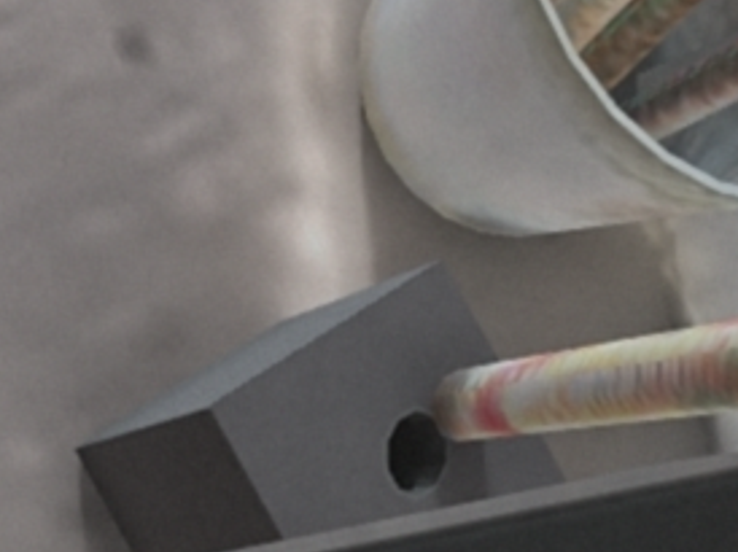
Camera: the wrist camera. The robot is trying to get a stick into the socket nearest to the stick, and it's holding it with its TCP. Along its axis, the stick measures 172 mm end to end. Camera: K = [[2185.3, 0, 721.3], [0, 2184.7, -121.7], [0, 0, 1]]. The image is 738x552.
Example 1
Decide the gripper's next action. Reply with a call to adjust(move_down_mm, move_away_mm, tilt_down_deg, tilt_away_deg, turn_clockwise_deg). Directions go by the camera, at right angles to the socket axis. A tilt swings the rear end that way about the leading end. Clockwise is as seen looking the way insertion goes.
adjust(3.0, -3.8, -2, 2, 0)
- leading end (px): [455, 405]
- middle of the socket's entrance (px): [416, 452]
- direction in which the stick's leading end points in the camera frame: [-0.46, 0.26, 0.85]
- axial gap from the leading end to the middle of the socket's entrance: 0.7 mm
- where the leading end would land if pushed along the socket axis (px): [452, 406]
